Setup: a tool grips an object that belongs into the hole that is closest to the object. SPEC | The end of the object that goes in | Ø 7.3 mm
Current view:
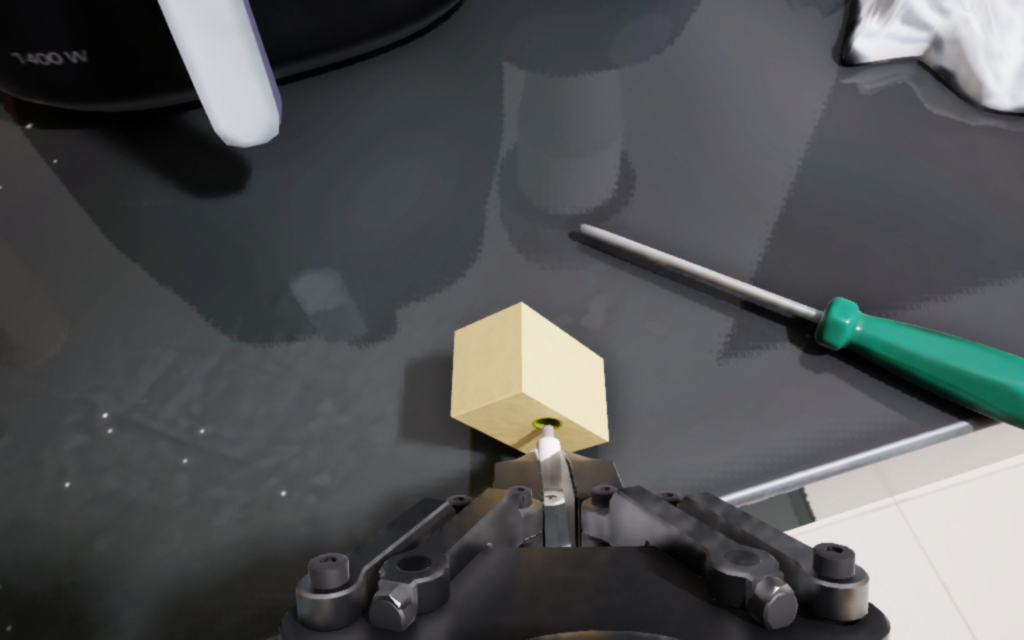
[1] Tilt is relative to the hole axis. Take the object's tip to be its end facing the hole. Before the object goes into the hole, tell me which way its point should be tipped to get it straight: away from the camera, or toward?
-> Toward
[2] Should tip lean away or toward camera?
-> toward
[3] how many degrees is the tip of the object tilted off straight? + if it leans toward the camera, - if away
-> -3°
